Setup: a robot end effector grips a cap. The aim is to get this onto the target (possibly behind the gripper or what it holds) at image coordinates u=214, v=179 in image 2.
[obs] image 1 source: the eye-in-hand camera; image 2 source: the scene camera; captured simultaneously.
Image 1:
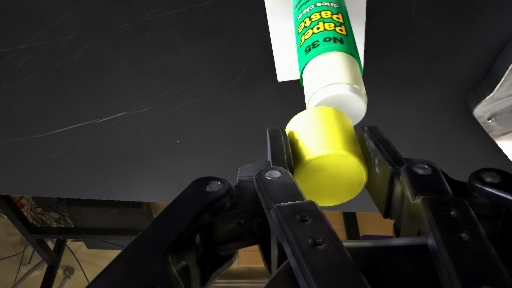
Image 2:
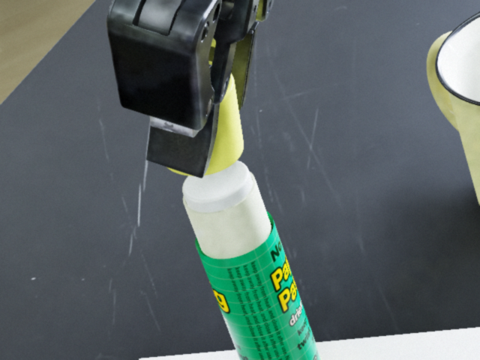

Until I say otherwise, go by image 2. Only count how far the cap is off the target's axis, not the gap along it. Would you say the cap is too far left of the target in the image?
Yes
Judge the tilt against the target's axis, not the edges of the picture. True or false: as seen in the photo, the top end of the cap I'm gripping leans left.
False
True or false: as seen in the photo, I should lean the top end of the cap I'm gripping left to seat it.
True
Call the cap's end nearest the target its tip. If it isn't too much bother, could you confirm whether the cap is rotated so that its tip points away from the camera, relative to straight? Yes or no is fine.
Yes
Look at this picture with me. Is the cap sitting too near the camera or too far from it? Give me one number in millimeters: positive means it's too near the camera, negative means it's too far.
-10.6 mm
